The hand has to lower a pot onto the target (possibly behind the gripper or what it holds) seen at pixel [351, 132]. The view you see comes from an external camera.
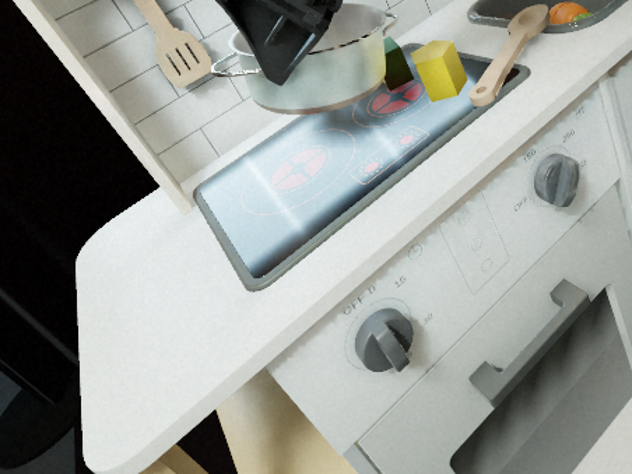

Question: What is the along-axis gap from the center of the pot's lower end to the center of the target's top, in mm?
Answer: 57.1 mm
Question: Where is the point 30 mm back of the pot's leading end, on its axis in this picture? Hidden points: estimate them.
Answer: (313, 53)
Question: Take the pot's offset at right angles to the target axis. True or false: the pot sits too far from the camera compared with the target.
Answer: False
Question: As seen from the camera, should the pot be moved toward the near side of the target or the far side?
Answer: far
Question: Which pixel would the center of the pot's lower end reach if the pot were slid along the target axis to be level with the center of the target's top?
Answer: (350, 140)
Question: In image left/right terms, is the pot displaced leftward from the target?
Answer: Yes
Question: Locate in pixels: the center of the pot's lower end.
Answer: (320, 87)
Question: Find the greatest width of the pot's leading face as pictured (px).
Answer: 123 px
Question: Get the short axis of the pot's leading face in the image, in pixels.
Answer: 49 px
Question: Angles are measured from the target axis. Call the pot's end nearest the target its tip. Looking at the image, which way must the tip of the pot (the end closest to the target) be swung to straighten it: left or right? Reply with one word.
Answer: right
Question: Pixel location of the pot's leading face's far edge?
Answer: (310, 66)
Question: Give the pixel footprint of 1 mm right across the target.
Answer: 1.1
